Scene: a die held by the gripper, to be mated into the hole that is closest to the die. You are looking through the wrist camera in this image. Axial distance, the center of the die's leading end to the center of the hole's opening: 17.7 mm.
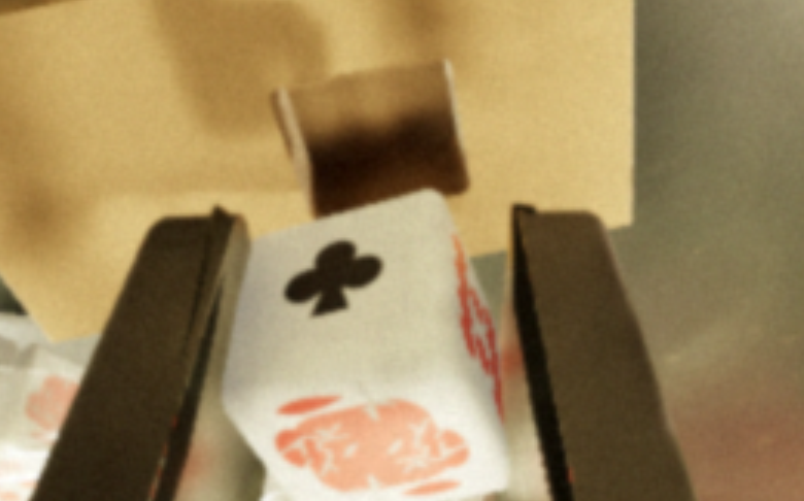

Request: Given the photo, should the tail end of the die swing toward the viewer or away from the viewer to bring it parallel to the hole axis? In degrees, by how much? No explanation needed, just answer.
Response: Away, 5.0 degrees
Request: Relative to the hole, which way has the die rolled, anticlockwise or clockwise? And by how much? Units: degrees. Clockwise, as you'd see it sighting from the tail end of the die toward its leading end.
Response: Anticlockwise, 9.3 degrees
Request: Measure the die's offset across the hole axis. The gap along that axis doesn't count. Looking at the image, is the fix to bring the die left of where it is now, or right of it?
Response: The fix is to bring it right.
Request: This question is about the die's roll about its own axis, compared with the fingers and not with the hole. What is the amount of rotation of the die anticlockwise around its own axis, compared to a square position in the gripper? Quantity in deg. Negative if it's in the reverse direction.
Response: 19.5
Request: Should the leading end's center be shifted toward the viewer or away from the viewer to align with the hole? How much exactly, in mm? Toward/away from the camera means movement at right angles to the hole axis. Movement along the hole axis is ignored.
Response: Toward, 0.3 mm
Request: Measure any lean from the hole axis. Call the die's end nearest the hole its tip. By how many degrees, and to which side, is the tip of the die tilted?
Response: 6.3° to the right
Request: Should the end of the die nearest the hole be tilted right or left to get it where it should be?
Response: left
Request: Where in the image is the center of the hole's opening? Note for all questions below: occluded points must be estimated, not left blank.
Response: (375,144)
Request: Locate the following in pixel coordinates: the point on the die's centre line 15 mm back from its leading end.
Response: (369,437)
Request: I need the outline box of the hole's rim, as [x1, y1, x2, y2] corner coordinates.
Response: [265, 52, 472, 224]
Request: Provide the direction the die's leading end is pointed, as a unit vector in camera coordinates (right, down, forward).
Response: [0.00, -0.56, 0.83]
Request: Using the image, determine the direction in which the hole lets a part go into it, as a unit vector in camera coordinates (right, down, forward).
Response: [-0.11, -0.62, 0.78]
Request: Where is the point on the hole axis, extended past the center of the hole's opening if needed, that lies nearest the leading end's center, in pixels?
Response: (392,275)
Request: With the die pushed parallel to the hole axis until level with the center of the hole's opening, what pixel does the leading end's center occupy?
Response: (364,148)
